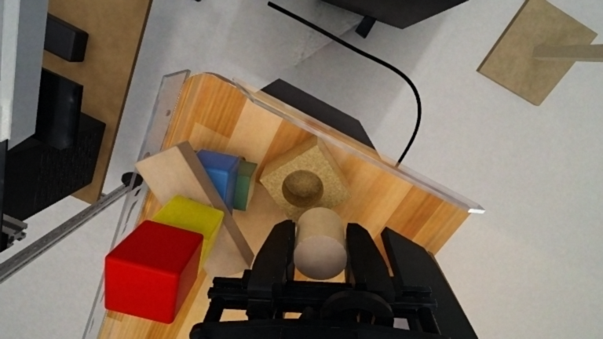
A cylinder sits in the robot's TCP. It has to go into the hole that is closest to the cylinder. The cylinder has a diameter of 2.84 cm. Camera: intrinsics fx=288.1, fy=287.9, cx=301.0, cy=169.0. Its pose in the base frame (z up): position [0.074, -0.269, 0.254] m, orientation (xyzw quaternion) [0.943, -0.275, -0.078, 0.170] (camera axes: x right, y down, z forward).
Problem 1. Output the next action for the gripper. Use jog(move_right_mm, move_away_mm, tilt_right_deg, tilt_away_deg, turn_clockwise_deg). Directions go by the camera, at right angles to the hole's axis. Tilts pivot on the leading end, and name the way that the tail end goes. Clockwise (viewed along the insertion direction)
jog(-12.8, -10.4, 0, 0, 0)
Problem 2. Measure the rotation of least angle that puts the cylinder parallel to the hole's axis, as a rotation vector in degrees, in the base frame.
[0, 0, 0]
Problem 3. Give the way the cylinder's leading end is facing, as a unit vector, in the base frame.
[0.01, 0.00, -1.00]
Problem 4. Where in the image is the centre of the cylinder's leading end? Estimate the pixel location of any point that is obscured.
(320, 227)
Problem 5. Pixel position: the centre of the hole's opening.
(302, 189)
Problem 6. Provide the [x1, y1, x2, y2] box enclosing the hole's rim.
[281, 169, 323, 207]
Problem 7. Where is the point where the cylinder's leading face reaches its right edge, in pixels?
(343, 228)
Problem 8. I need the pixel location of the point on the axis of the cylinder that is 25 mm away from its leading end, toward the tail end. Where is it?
(320, 253)
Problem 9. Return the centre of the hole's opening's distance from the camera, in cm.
20.4 cm
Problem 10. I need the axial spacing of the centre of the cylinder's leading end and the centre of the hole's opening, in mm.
31 mm
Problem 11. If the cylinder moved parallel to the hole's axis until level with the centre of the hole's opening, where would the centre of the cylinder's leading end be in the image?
(319, 203)
